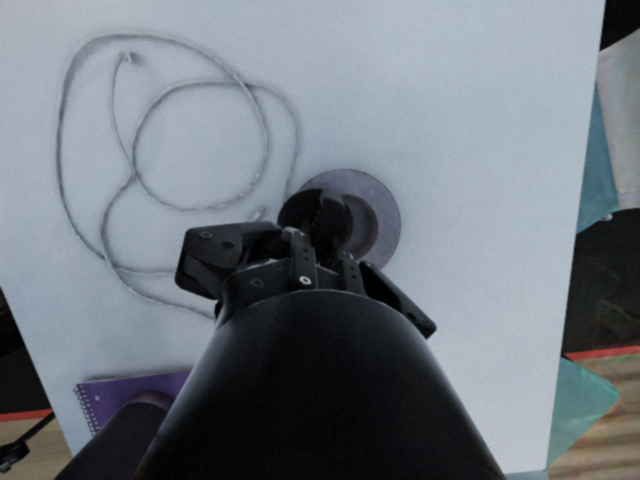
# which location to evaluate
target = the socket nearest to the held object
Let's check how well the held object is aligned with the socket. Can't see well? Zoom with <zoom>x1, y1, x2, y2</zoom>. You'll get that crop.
<zoom>190, 100, 420, 330</zoom>
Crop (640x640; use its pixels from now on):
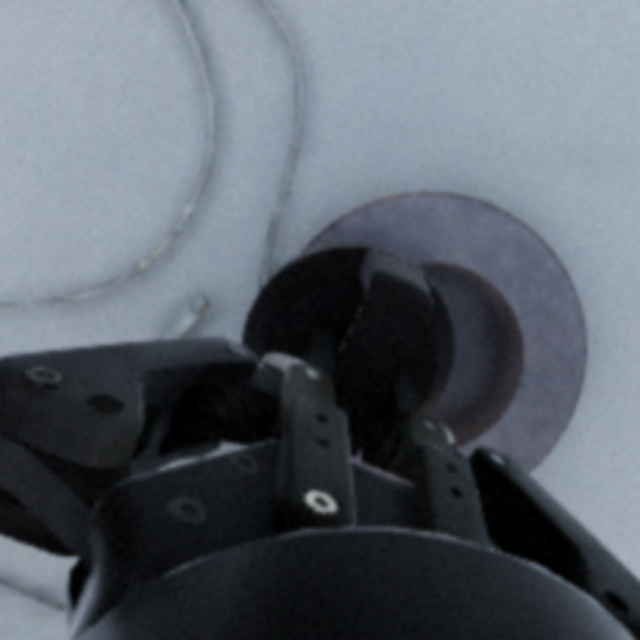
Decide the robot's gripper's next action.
Swing the held object's rear end 11° up in the image, pivoting on its leading end. Shift the held object 0.0306 m right and 0.0078 m down in the image. Then guide it straight in.
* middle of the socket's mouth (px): (426, 361)
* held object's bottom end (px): (348, 343)
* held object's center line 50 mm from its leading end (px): (349, 395)
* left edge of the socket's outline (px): (327, 361)
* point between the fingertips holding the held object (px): (347, 378)
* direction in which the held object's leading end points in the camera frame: [-0.03, -0.38, 0.92]
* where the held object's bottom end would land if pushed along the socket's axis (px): (348, 341)
